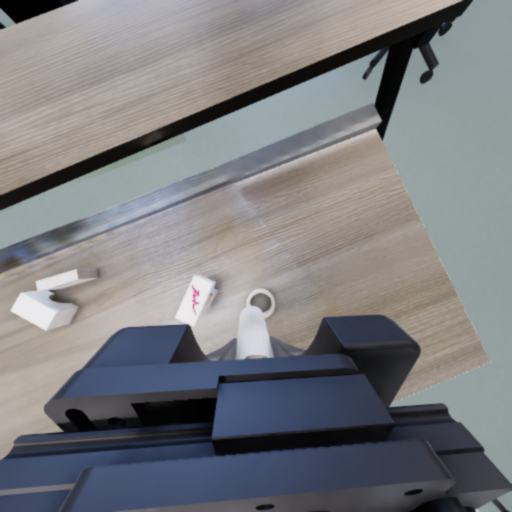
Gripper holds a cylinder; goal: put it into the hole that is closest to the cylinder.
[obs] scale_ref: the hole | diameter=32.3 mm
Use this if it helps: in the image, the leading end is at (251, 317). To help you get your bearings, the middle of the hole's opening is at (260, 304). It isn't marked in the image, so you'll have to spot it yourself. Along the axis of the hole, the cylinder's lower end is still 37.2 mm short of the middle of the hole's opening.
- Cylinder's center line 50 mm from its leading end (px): (253, 340)
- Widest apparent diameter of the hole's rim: 23 px
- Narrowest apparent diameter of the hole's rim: 23 px
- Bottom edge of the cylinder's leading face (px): (251, 329)
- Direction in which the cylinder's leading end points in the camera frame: [-0.05, -0.05, 1.00]
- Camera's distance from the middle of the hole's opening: 24.9 cm
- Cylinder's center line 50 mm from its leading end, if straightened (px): (249, 333)
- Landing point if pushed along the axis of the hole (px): (252, 309)
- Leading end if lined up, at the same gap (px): (261, 311)
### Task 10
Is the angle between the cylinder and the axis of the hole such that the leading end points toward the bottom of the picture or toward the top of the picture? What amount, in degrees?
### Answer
Up, 7°
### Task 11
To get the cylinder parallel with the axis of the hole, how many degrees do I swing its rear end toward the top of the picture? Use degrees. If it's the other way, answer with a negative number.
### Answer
7
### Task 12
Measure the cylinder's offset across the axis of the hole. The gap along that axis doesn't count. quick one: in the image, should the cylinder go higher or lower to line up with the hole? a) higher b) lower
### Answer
a
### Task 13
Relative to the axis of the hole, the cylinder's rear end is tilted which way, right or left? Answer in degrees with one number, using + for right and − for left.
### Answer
4
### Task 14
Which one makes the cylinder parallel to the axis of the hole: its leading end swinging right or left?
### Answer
Right
